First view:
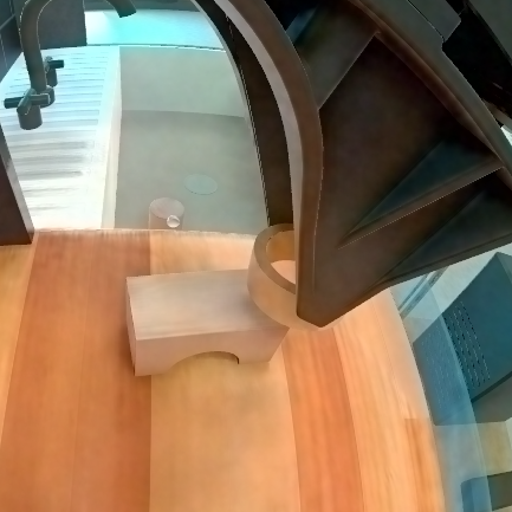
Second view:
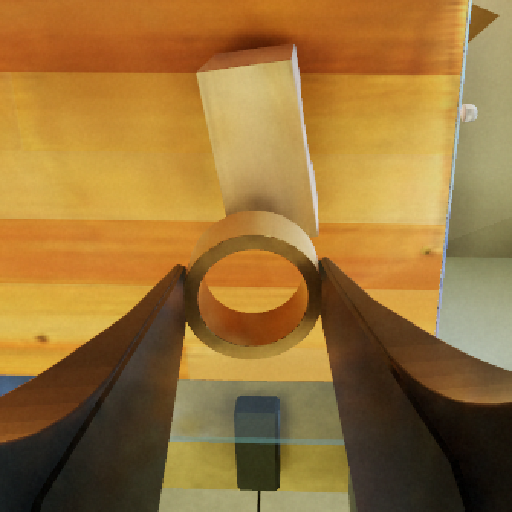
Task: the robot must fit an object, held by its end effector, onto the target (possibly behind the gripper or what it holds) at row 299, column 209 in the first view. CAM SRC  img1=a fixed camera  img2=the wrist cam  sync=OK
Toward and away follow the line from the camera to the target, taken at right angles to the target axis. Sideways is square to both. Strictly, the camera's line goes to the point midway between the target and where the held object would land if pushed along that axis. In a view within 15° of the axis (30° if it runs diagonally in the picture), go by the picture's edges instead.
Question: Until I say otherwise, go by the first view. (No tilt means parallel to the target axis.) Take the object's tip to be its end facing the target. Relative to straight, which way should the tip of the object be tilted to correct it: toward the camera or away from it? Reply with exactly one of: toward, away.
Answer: away
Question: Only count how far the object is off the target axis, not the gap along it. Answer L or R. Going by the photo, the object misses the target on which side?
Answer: R
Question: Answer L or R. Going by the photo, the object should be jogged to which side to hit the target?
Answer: L
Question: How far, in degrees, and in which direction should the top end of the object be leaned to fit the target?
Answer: 5° to the right
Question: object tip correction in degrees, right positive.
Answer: -5
